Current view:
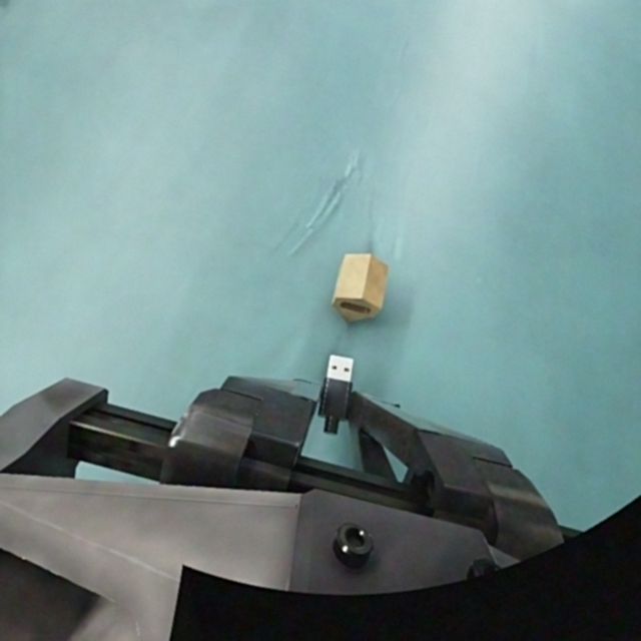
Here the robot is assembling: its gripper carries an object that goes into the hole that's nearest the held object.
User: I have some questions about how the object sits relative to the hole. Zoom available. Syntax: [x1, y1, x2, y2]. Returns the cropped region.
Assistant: [220, 240, 410, 430]
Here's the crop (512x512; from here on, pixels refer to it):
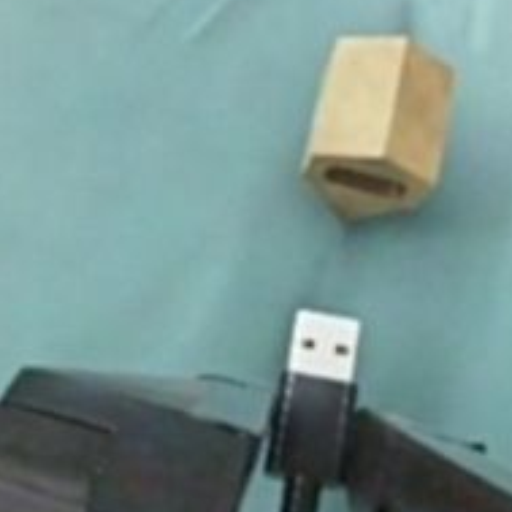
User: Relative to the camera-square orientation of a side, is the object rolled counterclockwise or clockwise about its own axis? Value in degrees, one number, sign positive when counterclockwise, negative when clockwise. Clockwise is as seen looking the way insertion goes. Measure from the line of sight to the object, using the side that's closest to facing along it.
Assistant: -4
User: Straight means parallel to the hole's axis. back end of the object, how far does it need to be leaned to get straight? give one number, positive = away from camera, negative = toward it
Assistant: +9°
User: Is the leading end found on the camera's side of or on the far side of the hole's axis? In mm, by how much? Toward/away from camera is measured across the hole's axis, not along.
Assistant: camera's side, 6 mm
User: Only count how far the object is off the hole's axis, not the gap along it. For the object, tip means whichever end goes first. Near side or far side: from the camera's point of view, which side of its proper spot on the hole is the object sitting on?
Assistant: Near side
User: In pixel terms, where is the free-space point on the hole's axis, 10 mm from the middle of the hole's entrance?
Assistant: (356, 228)
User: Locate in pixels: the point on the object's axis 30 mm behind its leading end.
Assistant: (303, 481)
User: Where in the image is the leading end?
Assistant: (328, 321)
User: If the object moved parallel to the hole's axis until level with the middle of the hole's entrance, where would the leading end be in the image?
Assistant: (359, 170)
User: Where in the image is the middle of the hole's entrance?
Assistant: (365, 182)
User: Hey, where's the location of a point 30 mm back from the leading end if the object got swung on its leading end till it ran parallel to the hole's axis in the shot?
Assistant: (294, 484)
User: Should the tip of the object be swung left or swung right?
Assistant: It should be swung right.
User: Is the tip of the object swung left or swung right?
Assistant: It's swung left.
